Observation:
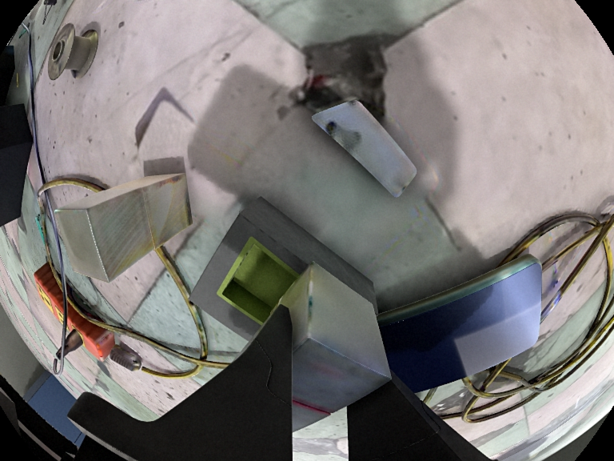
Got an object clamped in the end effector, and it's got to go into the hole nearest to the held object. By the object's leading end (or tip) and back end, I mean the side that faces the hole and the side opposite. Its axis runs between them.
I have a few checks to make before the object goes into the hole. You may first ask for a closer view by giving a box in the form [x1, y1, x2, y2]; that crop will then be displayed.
[160, 111, 510, 461]
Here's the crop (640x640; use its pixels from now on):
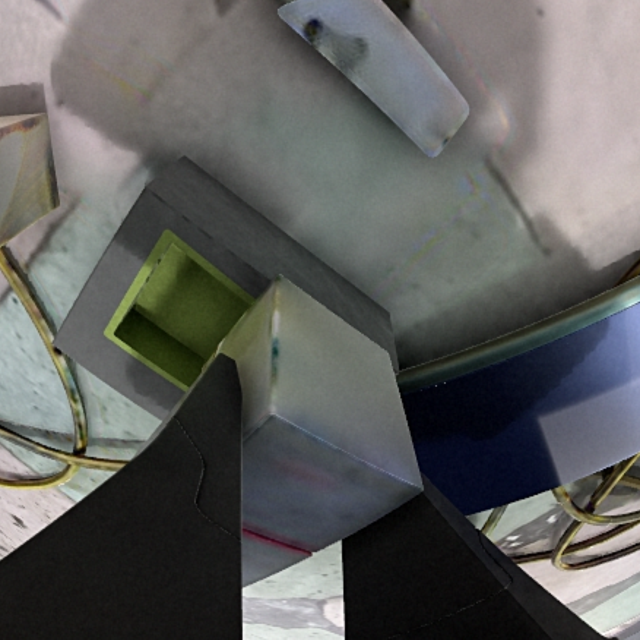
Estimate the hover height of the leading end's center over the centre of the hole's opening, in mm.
7.4
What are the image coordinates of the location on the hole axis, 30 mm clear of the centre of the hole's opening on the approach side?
(165, 412)
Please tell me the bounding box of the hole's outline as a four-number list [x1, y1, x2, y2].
[107, 242, 303, 409]
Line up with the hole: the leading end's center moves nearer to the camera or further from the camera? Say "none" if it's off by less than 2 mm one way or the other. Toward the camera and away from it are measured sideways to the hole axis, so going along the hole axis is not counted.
Further
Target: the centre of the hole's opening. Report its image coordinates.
(198, 336)
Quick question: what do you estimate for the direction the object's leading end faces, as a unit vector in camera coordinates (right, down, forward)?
[0.04, -0.38, 0.92]
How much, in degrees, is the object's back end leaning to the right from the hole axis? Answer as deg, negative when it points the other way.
5
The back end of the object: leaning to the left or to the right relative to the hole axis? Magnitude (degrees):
5 degrees right
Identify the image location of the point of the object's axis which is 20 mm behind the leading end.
(297, 415)
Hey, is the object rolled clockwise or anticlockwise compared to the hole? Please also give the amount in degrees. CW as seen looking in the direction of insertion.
0 degrees
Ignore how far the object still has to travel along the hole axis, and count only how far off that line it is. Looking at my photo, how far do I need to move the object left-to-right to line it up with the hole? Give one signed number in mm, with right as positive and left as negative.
-26.5 mm
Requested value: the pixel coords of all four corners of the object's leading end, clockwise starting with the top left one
(278, 271), (396, 350), (310, 422), (197, 360)
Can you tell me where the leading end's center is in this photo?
(296, 357)
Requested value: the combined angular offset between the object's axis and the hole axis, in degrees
5
